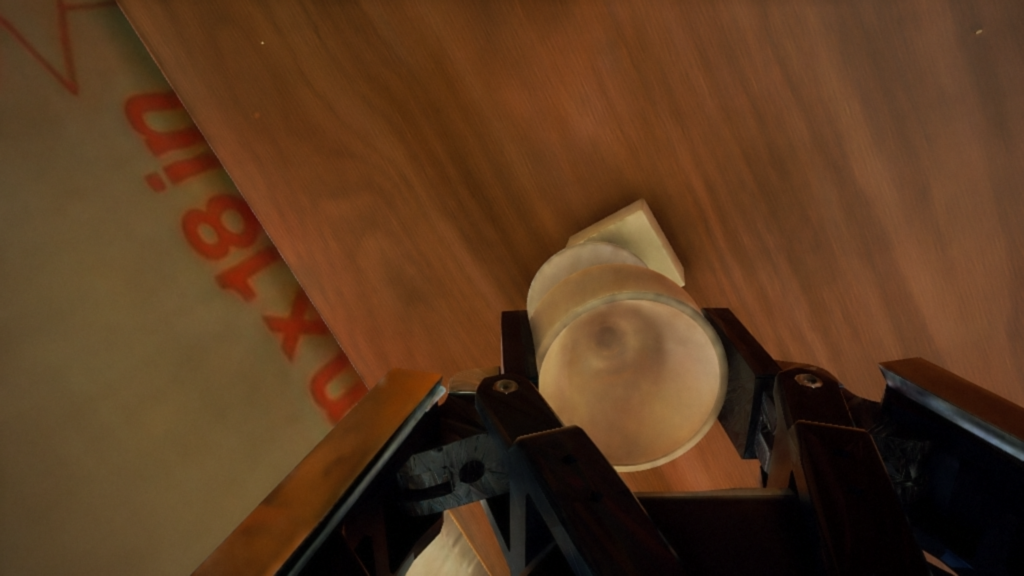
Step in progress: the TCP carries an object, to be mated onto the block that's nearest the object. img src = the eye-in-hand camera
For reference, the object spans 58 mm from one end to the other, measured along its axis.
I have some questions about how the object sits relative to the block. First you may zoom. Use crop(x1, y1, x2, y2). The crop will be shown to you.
crop(420, 140, 710, 430)
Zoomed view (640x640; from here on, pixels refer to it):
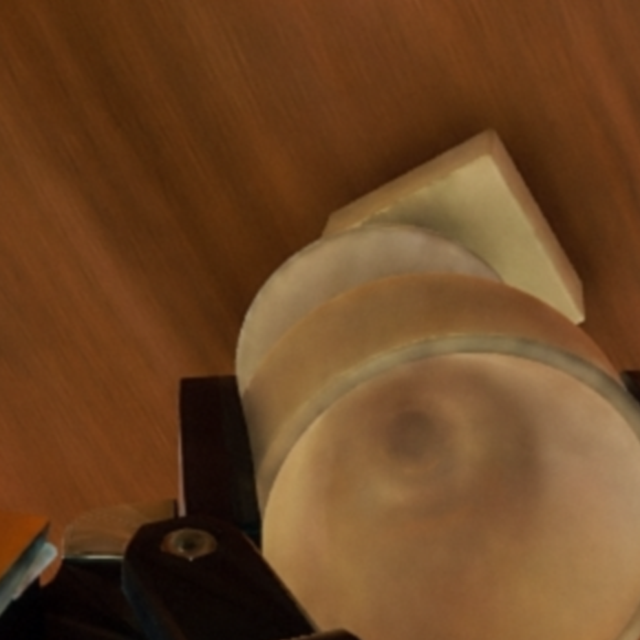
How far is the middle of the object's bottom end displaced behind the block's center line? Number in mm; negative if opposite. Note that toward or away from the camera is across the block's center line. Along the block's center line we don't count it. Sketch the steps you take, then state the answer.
Leading end at (379, 361), block at (449, 283)
Gap along the axis ≈ 10.3 mm
Pushed straight on, it lands at (385, 333)
Its miss has a component of 60.0 px away from the viewer
Scale that way ≈ 6.24 px/mm
Offset = 60.0 / 6.24 = 9.6 mm
=> 9.6
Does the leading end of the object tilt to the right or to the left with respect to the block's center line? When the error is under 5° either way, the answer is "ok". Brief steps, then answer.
Leading end at (379, 361)
50 mm back along its center line: (448, 513)
If it were straight, that would be at (339, 545)
The difference has a component of 102.1 px to the right
At about 9.17 px/mm, that's 102.1 / 9.17 = 11.1 mm
Its rear end leans asin(11.1 / 50) = 13° that way, so its leading end points to the left
=> left
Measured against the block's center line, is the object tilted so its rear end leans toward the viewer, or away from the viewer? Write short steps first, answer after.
Leading end at (379, 361)
50 mm back along its center line: (448, 513)
If it were straight, that would be at (339, 545)
The difference has a component of 44.1 px toward the viewer
At about 7.79 px/mm, that's 44.1 / 7.79 = 5.7 mm
Its rear end leans asin(5.7 / 50) = 7° that way, so its leading end points away from the viewer
=> toward
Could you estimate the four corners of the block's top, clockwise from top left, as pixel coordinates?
(312, 245), (490, 151), (588, 321), (411, 404)
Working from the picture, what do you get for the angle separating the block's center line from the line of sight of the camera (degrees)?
21°
